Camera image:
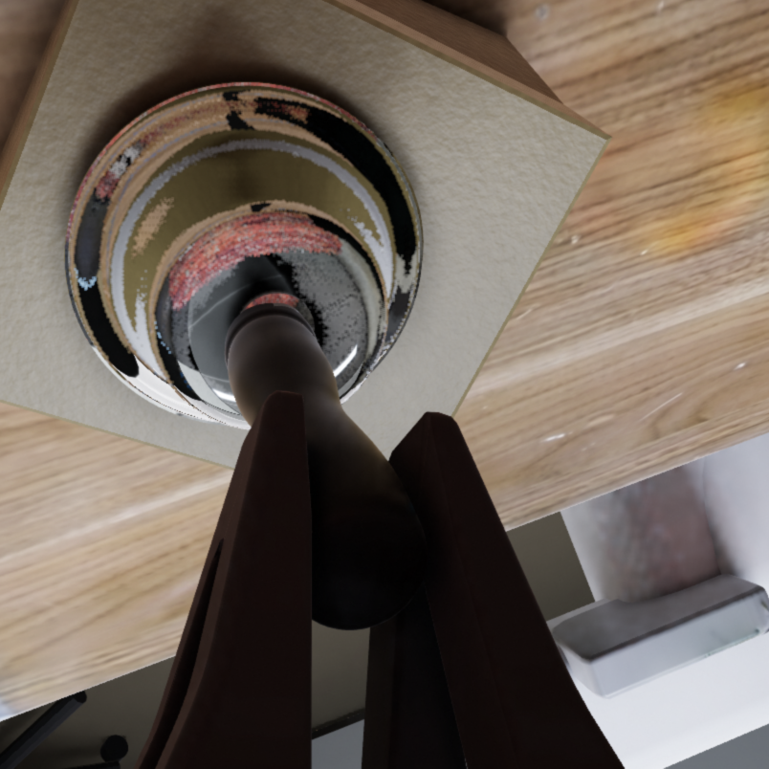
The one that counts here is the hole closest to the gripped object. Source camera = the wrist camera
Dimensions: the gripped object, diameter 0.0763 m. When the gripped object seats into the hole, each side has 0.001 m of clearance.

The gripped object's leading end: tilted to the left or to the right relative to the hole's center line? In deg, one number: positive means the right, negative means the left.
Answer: -3
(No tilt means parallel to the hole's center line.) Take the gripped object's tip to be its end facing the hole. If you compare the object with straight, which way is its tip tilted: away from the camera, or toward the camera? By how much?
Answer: Away from the camera, 8 degrees
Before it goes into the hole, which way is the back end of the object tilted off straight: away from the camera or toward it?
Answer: The back end is tilted 8° toward the camera.
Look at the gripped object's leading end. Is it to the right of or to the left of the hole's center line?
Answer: Left
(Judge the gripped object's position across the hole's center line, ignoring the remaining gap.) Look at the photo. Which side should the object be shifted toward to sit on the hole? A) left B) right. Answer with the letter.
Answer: B
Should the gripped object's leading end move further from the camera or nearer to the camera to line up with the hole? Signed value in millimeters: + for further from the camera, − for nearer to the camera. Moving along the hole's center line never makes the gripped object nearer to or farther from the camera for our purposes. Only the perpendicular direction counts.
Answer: 4
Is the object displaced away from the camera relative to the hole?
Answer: No
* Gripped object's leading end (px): [251, 259]
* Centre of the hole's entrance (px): [256, 256]
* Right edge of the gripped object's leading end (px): [420, 234]
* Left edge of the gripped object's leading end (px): [68, 286]
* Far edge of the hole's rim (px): [277, 401]
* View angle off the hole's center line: 22°
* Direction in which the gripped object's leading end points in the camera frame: [-0.23, -0.26, 0.94]
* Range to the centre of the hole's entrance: 22.2 cm
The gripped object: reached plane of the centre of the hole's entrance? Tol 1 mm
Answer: No
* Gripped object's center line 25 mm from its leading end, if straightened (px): [257, 308]
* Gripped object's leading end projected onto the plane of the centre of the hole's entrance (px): [248, 241]
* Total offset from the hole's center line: 4 mm
